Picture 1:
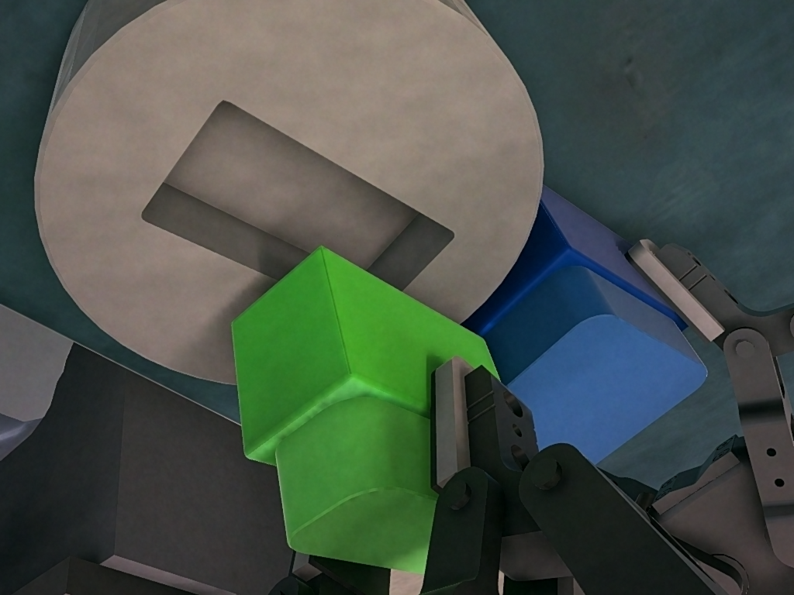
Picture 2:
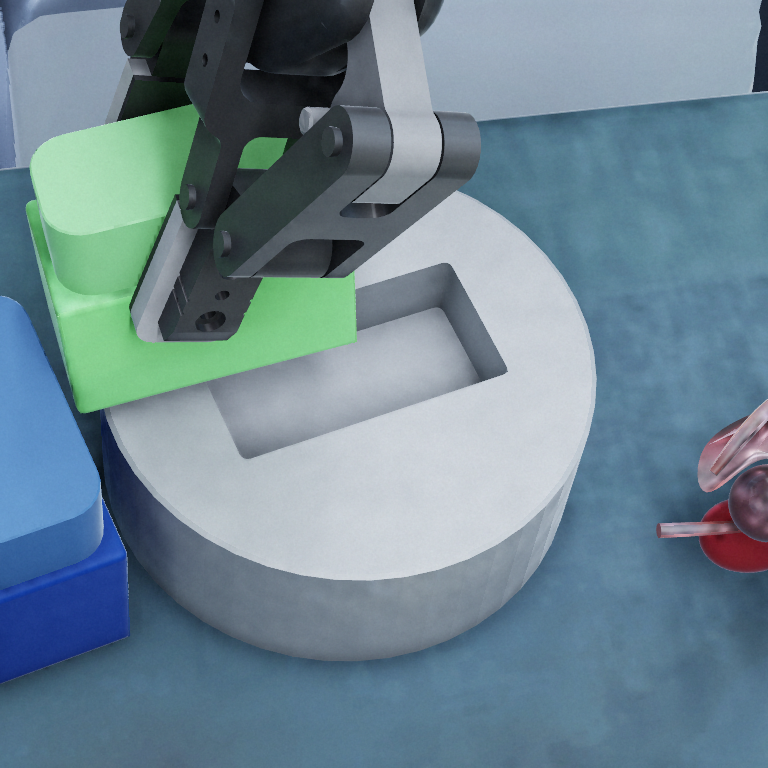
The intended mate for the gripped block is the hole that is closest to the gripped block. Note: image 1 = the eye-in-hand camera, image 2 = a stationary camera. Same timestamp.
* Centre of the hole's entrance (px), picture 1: (308, 227)
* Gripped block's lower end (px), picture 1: (367, 331)
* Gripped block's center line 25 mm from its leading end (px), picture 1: (388, 412)
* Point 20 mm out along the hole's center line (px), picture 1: (321, 284)
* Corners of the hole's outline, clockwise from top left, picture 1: (222, 96), (457, 234), (372, 322), (137, 218)
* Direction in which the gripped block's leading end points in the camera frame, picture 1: [-0.23, -0.74, 0.63]
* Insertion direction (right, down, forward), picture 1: [-0.22, -0.67, 0.71]
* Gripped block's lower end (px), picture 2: (202, 324)
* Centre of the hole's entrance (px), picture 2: (349, 356)
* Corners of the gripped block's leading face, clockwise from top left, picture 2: (47, 304), (318, 237), (359, 344), (78, 417)
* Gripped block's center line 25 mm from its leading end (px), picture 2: (192, 255)
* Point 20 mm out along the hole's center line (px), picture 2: (355, 306)
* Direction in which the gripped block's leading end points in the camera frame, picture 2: [0.01, 0.57, 0.82]
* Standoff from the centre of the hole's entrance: 5.5 mm
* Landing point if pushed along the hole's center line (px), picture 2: (201, 338)
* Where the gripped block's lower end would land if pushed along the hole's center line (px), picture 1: (363, 316)
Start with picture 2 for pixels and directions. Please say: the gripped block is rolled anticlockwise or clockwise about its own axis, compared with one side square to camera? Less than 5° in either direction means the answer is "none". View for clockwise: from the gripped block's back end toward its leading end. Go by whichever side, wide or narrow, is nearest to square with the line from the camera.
Anticlockwise
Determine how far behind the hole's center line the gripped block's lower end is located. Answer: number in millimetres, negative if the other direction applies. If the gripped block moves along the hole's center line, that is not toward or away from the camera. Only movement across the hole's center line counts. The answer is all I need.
+2.1
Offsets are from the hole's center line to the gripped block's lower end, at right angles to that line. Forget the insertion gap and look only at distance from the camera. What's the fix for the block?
Move it toward the camera.
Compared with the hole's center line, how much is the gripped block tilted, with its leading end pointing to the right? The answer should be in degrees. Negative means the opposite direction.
+5.5
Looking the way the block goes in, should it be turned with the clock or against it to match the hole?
Against it
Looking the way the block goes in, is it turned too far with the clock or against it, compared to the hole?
With it
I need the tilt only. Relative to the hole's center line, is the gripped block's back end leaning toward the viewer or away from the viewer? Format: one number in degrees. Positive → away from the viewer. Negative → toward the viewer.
+1.6
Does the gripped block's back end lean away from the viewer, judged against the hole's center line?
Yes
